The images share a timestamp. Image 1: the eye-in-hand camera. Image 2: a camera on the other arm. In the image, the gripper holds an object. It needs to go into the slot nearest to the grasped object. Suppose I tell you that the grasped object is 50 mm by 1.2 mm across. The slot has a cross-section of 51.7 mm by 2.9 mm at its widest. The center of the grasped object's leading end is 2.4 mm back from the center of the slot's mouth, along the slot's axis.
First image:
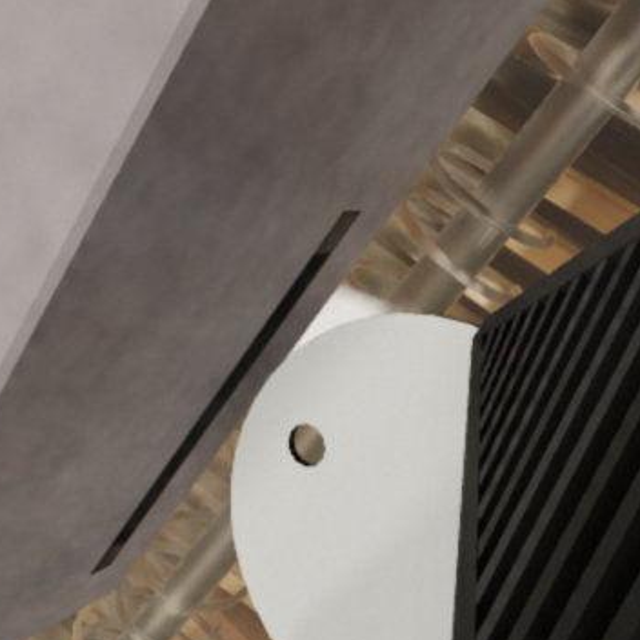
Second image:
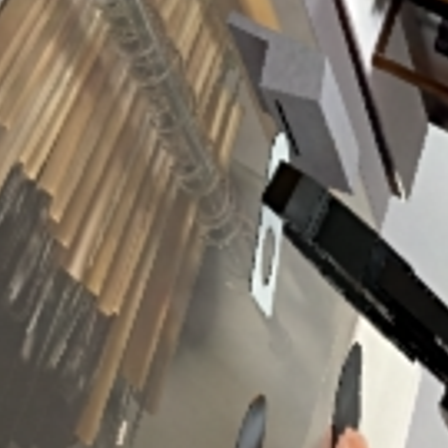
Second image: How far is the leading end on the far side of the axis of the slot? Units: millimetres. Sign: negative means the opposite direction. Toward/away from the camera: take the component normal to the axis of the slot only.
5
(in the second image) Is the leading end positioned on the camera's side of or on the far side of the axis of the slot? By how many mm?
far side, 5 mm
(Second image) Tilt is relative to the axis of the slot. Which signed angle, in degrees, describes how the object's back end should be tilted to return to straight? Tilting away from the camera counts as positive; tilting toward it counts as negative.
-7°
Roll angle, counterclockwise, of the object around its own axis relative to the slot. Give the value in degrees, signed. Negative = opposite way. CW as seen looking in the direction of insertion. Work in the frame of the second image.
-2
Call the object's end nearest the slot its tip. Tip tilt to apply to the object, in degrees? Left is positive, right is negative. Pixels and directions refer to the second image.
-2°
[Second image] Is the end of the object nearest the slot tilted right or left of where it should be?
left
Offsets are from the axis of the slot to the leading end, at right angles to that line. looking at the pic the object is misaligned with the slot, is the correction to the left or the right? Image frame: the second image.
to the right
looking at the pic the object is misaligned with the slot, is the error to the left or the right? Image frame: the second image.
to the left
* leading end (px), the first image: (257, 398)
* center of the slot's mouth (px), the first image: (209, 415)
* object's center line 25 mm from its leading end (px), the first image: (414, 537)
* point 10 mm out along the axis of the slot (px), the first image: (261, 476)
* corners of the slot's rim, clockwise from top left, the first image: (315, 254), (330, 252), (126, 540), (109, 548)
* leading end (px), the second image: (284, 135)
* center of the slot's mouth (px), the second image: (287, 128)
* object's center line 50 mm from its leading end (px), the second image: (270, 226)
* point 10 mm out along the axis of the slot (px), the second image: (285, 144)
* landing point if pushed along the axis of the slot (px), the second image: (284, 131)
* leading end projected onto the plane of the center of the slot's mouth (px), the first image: (245, 384)
